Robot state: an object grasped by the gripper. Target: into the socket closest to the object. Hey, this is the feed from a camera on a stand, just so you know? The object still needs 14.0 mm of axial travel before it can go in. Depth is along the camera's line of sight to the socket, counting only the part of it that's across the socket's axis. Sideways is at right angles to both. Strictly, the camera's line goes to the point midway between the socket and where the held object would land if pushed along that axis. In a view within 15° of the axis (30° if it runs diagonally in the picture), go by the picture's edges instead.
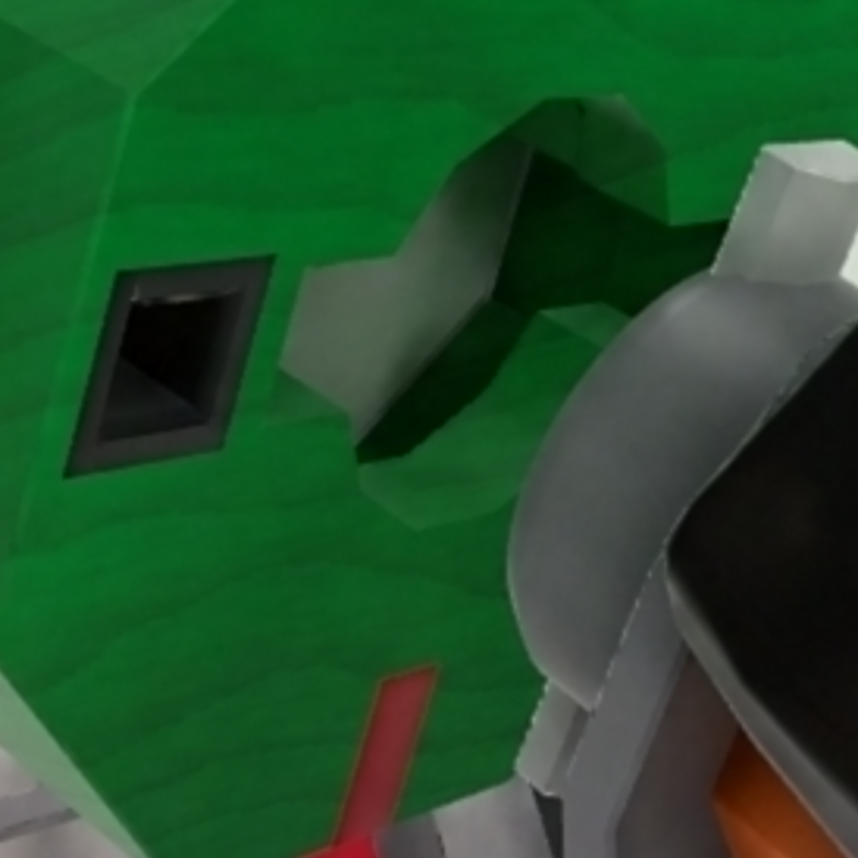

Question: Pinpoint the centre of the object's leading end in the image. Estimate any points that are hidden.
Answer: (658, 447)

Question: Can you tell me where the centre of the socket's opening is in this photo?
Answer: (516, 313)

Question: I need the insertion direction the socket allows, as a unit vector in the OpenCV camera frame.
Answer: [-0.72, -0.34, 0.60]

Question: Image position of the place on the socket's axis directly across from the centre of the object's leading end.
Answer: (720, 428)

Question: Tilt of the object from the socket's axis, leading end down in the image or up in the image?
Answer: up

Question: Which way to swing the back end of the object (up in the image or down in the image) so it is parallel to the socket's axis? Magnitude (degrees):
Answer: up, 5°

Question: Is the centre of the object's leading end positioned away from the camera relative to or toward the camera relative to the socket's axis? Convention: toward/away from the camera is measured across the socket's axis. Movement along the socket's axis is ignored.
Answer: toward

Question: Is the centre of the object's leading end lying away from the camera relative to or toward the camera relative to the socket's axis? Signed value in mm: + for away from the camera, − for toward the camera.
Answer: -4.9
